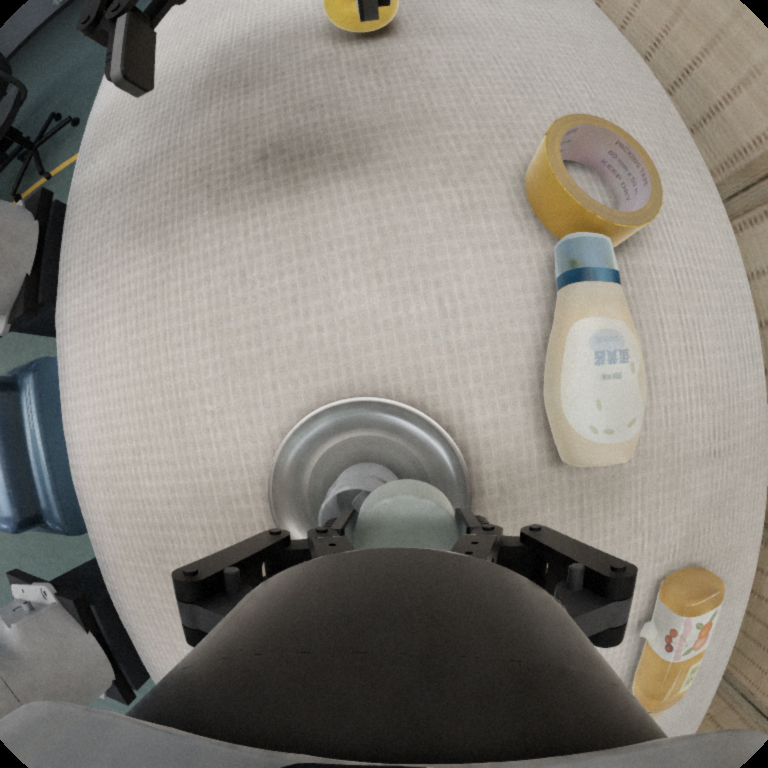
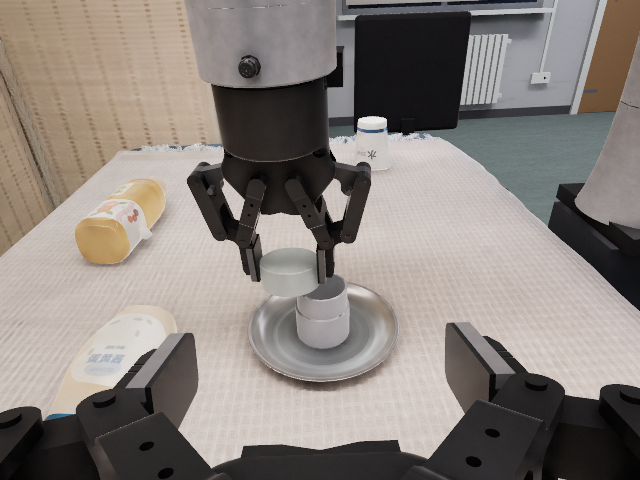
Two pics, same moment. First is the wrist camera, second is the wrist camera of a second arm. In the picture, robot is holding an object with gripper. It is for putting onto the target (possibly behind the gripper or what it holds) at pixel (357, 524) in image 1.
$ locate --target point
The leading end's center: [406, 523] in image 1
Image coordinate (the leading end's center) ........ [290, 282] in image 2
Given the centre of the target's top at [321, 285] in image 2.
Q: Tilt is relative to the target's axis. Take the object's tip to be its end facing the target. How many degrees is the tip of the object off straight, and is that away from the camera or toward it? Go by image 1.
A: 6°, toward the camera
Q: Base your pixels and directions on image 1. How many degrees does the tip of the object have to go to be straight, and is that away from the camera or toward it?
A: 6°, away from the camera
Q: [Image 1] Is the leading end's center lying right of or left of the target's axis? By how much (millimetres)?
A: 25.7 mm right
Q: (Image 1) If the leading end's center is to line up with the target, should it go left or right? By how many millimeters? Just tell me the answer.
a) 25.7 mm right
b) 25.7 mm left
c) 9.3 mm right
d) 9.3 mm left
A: b
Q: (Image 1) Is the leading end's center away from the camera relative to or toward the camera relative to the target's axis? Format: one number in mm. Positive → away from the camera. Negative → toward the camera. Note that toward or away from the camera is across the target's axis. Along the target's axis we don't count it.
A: -8.2
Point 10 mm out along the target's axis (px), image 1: [354, 530]
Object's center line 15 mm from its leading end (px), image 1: [406, 537]
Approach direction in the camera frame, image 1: [0.07, 0.01, 1.00]
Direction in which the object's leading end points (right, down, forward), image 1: [0.06, -0.10, 0.99]
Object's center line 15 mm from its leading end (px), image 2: [290, 266]
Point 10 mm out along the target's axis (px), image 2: [321, 276]
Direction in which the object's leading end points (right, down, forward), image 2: [0.02, 0.92, 0.40]
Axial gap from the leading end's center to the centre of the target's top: 4.0 mm
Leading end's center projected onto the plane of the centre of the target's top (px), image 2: [291, 285]
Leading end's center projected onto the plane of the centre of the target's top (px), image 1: [406, 520]
